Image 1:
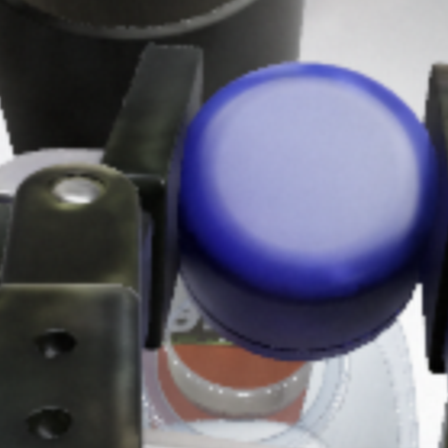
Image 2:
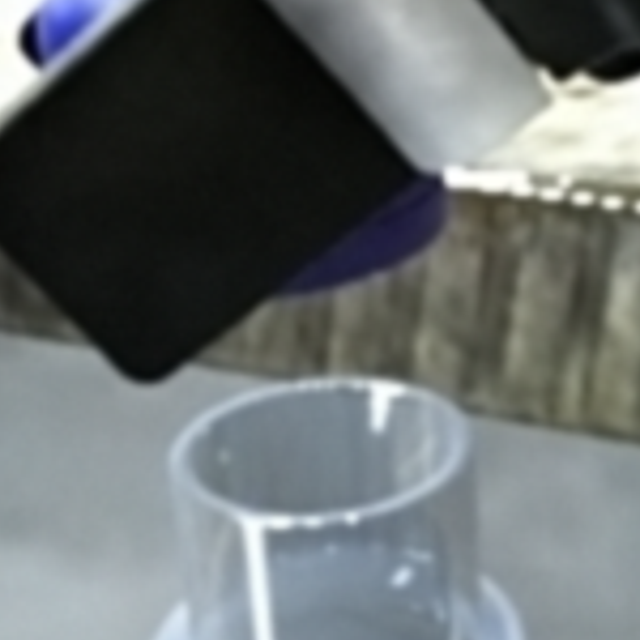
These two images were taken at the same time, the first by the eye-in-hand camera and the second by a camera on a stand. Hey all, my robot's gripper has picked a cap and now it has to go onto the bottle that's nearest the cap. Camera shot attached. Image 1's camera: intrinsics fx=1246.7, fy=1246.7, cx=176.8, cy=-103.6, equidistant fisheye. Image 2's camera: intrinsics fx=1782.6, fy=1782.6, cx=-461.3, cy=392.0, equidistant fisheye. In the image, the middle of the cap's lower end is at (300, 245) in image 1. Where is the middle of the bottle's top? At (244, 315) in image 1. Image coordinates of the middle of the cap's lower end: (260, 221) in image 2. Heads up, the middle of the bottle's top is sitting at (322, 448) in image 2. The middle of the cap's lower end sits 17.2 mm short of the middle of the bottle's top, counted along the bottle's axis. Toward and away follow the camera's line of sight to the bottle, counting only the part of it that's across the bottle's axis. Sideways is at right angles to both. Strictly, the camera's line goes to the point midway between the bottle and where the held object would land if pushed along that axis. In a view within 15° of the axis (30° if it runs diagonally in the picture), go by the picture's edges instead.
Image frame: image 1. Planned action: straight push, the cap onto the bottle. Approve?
Not yet. Shift the cap 6.2 mm left and 3.5 mm closer to the camera. Then slide it straight on.
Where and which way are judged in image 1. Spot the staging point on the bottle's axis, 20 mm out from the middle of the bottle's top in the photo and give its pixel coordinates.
(248, 256)
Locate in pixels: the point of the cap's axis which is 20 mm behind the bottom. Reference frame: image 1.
(307, 175)
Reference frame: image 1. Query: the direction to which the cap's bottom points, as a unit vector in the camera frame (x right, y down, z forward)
[0.05, 0.63, 0.77]
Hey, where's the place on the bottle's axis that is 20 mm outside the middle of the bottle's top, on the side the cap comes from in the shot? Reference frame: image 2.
(297, 212)
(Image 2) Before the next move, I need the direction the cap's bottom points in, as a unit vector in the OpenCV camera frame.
[0.26, 0.89, 0.38]
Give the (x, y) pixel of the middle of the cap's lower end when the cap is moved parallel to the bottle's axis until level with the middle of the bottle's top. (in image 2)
(282, 415)
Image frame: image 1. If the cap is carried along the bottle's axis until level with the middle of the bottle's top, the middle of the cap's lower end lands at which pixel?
(292, 296)
